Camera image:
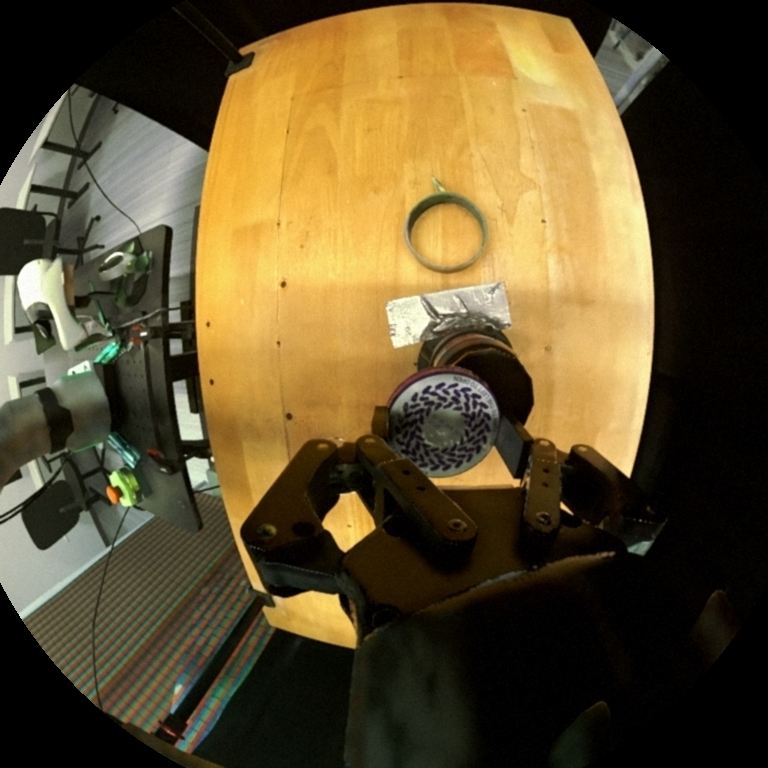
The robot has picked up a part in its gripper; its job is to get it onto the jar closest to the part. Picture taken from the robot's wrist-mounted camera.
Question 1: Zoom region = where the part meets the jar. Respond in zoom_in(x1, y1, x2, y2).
zoom_in(290, 210, 630, 550)
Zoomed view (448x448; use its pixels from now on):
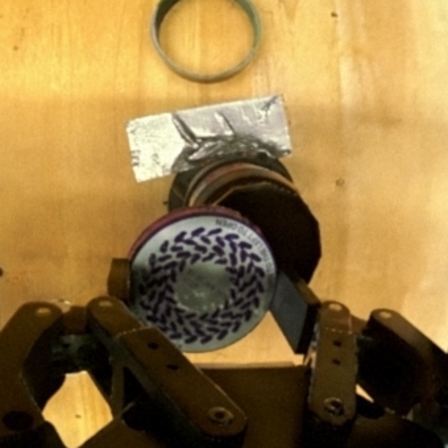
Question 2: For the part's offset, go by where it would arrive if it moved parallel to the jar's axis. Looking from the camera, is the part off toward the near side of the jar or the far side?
Far side
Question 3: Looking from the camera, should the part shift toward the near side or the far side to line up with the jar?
Near side
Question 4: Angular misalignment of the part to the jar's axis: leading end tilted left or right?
Left
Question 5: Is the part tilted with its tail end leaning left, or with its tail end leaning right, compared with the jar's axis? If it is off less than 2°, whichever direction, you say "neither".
Right
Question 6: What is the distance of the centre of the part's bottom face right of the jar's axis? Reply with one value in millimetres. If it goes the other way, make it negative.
-29.6
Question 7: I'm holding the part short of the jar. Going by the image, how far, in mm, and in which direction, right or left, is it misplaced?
29.6 mm, left
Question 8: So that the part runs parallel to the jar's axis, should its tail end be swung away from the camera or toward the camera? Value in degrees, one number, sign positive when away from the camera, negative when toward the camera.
-9
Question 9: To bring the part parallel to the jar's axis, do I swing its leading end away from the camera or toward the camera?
Away
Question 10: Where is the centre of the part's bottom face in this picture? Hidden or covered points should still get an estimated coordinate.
[199, 280]
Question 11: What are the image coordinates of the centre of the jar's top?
[260, 249]
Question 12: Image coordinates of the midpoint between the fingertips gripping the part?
[199, 276]
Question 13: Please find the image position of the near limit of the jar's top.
[244, 185]
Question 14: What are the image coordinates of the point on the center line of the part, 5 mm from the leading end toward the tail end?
[201, 285]
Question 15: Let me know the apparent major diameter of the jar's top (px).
129 px
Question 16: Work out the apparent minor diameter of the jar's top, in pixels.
122 px
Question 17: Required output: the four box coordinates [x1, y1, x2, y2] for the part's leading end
[122, 204, 273, 344]
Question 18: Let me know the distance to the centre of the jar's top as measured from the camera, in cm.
18.3 cm
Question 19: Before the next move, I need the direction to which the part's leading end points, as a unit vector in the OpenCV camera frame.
[0.02, -0.30, 0.95]
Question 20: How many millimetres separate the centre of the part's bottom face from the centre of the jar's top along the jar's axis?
13.8 mm
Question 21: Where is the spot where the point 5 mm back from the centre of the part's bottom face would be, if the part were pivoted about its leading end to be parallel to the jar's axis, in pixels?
[199, 283]
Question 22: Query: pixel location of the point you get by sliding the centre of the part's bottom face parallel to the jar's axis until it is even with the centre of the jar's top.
[199, 270]
